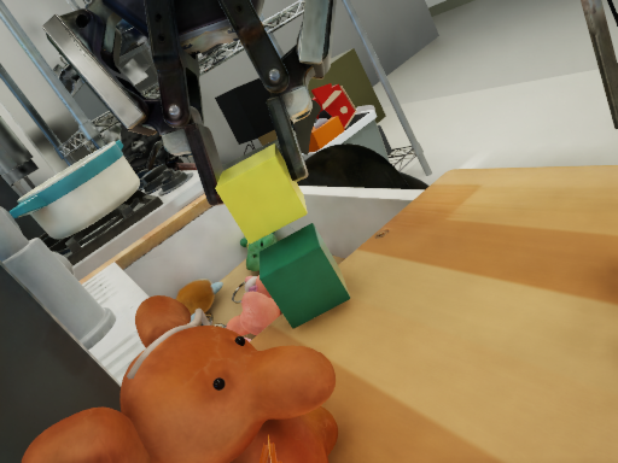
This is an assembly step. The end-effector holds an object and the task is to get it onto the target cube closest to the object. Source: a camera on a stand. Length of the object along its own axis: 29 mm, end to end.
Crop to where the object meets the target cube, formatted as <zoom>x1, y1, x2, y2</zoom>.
<zoom>130, 150, 340, 360</zoom>
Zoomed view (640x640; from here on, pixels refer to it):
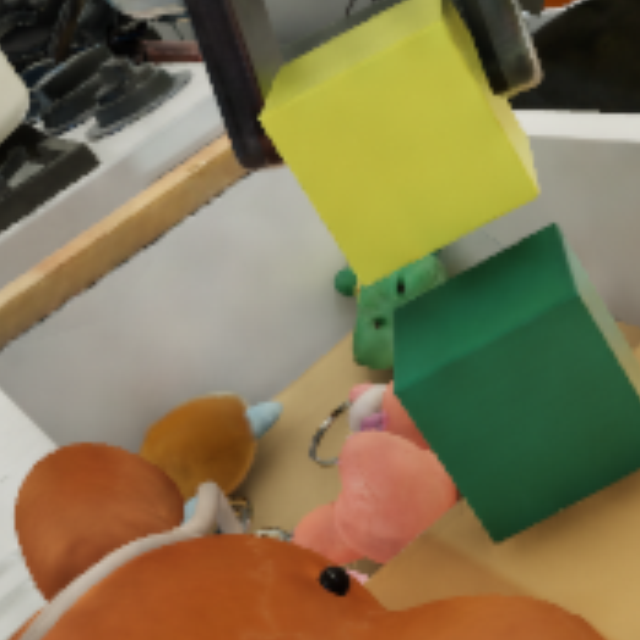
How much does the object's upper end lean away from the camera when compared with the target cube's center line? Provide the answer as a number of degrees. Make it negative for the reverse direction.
+1
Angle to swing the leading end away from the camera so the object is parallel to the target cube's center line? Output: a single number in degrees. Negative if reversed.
+1
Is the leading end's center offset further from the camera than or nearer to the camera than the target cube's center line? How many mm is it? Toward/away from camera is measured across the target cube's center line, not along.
further, 17.1 mm
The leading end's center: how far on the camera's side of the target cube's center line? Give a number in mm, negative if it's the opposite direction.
-17.1
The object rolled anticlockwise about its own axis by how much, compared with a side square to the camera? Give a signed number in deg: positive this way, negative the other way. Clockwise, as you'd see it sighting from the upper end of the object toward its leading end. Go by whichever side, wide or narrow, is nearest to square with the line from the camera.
-9
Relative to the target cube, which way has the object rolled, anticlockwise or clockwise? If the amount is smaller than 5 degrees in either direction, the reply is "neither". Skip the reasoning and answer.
neither
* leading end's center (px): (451,210)
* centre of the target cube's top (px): (477,301)
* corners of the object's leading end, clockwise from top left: (371,222), (529,140), (541,197), (363,289)
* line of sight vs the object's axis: 73 degrees
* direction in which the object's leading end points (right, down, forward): [0.46, 0.82, 0.34]
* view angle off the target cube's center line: 69 degrees
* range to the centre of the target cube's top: 21.9 cm
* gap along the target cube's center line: 8.3 mm
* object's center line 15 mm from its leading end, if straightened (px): (400,129)
